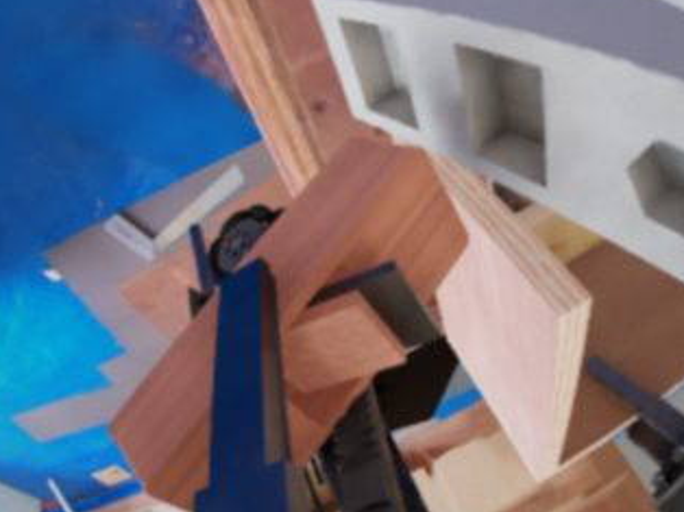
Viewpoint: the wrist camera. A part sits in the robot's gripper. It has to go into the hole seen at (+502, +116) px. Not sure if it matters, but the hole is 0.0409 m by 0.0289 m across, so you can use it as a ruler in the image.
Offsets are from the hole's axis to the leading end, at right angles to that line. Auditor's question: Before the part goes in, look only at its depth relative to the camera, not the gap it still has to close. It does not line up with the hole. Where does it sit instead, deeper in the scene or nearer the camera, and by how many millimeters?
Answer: Deeper in the scene, 22.5 mm
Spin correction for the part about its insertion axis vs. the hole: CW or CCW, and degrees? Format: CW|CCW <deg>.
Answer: CW 10
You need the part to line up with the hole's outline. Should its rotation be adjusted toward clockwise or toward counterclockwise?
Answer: It should be adjusted toward clockwise.
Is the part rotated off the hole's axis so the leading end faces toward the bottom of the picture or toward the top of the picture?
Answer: Up
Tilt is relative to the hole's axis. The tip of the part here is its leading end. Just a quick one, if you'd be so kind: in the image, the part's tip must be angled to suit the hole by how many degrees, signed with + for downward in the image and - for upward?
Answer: +11°
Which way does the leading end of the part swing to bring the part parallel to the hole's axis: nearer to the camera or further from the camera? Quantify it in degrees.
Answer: 1° nearer
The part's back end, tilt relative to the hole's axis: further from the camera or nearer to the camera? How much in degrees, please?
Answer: 1° nearer
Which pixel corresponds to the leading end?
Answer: (412, 187)
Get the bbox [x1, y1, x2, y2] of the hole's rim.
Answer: [453, 42, 546, 188]
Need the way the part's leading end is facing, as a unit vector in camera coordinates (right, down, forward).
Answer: [0.60, -0.75, 0.27]
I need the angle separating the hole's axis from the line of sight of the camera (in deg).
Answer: 51
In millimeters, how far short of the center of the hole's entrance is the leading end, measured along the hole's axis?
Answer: 25.8 mm
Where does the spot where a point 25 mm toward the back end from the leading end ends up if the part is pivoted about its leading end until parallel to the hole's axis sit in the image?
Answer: (350, 238)
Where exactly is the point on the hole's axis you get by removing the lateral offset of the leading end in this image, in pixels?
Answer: (443, 166)
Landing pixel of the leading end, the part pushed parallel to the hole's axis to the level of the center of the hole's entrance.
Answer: (467, 141)
